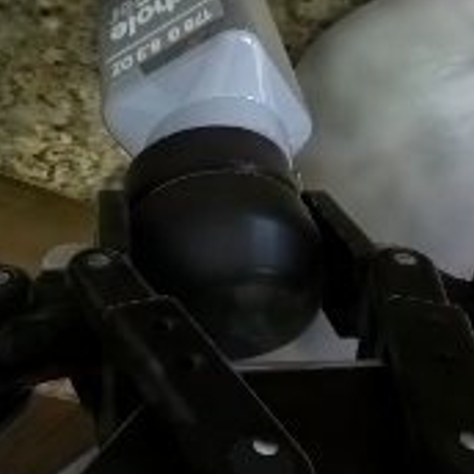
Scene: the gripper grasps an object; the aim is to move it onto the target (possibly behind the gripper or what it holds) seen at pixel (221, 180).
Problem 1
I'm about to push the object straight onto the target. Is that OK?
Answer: Not yet. Tilt the object's back end 2° nearer to the camera, pivoting on its leading end. Shift the object 4.5 mm to the right and 3.5 mm further from the camera. Then guide it straight on.
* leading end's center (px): [206, 184]
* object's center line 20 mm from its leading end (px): [215, 243]
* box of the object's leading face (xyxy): [122, 123, 290, 234]
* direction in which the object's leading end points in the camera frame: [-0.06, -0.73, 0.68]
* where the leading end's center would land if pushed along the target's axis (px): [204, 175]
